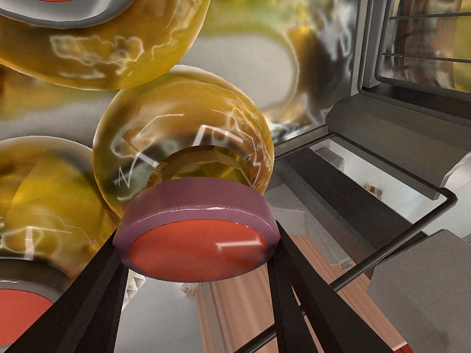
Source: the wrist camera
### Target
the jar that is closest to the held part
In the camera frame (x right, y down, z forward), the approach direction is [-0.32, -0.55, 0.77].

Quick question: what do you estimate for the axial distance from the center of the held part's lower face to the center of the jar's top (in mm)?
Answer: 22.7 mm
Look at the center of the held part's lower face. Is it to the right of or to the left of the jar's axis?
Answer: Left
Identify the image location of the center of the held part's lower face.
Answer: (202, 227)
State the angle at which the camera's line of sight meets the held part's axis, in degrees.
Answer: 59°
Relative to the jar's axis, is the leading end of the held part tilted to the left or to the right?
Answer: Right
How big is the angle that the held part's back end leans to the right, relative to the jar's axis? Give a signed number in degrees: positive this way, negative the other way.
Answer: -14
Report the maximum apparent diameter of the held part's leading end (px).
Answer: 150 px
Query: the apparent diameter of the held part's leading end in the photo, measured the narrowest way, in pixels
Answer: 81 px
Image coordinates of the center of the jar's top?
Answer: (205, 203)
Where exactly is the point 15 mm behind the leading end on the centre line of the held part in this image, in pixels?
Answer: (201, 256)
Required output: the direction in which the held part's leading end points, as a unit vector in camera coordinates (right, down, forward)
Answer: [-0.10, -0.70, 0.70]
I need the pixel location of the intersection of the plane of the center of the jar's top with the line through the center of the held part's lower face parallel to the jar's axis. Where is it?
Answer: (194, 198)
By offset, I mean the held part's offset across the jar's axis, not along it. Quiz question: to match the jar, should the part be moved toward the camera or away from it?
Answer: Away from it
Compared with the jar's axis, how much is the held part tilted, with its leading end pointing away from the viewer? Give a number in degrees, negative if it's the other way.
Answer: -8
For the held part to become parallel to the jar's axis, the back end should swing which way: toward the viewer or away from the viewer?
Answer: Toward
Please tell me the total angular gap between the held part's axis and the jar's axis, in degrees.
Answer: 16°
